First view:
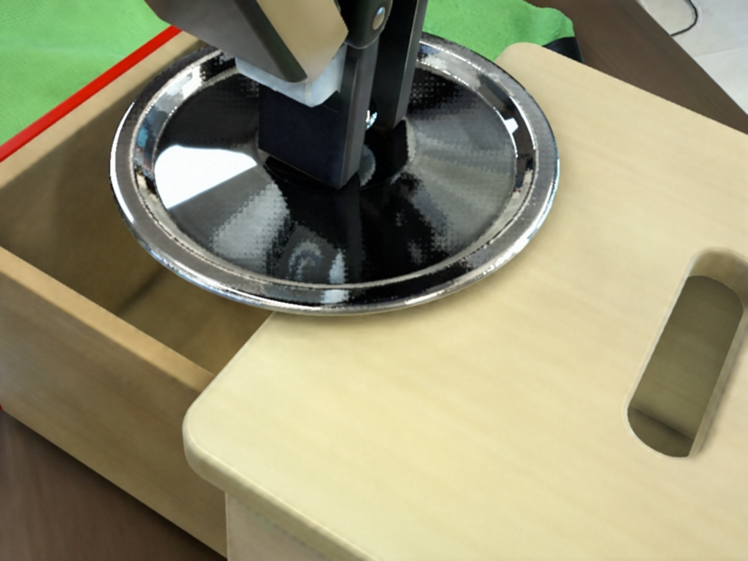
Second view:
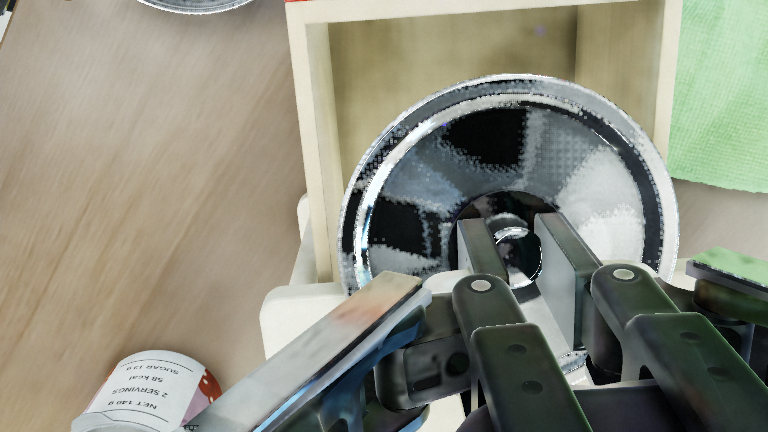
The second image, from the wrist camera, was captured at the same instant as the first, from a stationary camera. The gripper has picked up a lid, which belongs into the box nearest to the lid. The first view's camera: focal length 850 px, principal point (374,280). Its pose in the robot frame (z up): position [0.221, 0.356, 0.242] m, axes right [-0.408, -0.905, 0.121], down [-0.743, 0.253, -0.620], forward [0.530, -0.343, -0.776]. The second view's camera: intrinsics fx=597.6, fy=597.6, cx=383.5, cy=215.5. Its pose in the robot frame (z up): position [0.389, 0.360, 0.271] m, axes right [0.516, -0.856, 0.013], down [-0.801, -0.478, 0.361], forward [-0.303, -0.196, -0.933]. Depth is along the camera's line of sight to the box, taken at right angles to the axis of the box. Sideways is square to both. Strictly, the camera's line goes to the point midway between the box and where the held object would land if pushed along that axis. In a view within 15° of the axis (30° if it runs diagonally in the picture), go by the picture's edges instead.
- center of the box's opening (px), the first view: (294,198)
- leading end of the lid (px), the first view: (336,151)
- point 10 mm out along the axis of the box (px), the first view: (297,168)
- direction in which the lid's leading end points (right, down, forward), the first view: [-0.02, 0.67, 0.75]
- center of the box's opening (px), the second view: (486,198)
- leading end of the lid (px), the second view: (505,245)
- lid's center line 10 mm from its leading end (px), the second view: (512,256)
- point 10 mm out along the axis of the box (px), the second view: (491,209)
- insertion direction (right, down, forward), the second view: [-0.01, -0.36, 0.93]
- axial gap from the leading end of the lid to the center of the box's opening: 18.6 mm
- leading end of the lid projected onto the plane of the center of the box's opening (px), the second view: (493,222)
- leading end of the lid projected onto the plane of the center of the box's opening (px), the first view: (329,208)
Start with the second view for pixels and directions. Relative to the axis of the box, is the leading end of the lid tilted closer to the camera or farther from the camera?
farther
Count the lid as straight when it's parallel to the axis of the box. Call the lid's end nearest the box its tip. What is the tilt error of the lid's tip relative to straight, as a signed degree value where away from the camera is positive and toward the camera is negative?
+6.0°
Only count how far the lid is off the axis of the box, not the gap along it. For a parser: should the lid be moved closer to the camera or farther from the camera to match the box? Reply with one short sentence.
It should be moved closer to the camera.
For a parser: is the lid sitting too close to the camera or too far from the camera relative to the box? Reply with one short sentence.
It is too far from the camera.
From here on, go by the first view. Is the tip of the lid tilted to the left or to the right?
The tip is tilted to the right.
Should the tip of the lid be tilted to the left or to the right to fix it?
The tip should be tilted to the left.
